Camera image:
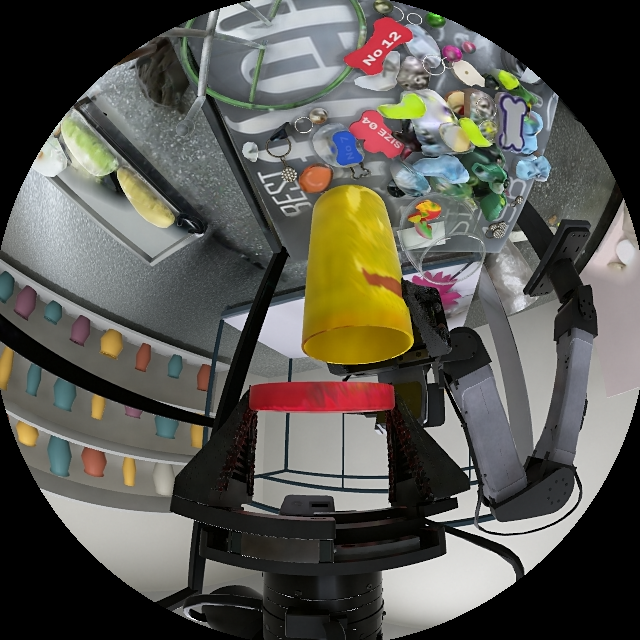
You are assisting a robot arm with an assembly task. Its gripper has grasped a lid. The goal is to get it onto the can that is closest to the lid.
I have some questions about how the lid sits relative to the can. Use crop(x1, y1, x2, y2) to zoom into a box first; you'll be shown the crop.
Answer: crop(170, 170, 500, 500)
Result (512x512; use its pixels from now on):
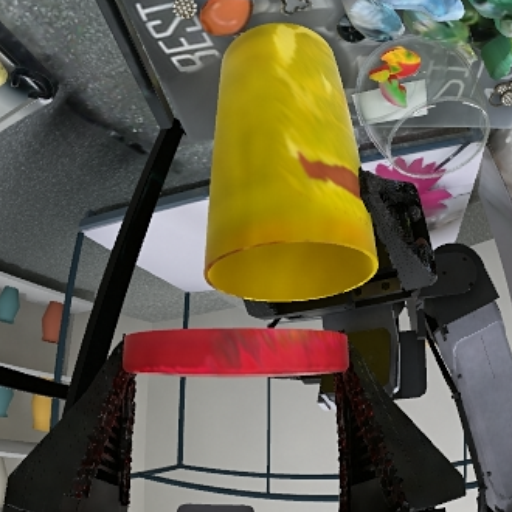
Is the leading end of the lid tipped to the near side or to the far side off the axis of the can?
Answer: near side
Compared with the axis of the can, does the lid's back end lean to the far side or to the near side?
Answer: far side
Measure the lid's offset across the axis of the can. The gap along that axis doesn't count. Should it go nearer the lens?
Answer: No
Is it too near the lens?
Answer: Yes
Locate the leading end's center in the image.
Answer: [235, 344]
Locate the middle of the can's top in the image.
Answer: [291, 277]
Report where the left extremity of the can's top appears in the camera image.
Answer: [203, 279]
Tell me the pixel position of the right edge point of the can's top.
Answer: [375, 274]
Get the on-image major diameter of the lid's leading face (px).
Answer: 222 px
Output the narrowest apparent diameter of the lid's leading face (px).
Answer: 25 px
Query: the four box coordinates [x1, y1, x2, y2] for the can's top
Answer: [204, 239, 378, 301]
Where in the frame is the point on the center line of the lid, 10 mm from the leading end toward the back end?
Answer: [235, 369]
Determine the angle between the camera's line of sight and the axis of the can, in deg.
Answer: 71 deg
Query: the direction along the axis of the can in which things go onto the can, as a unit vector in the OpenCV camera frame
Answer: [0.02, -0.89, 0.45]
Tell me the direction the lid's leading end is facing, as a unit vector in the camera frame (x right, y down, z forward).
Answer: [0.00, -0.91, 0.41]
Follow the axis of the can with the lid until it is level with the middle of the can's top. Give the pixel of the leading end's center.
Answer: [236, 265]
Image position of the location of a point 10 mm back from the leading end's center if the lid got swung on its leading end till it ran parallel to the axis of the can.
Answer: [235, 369]
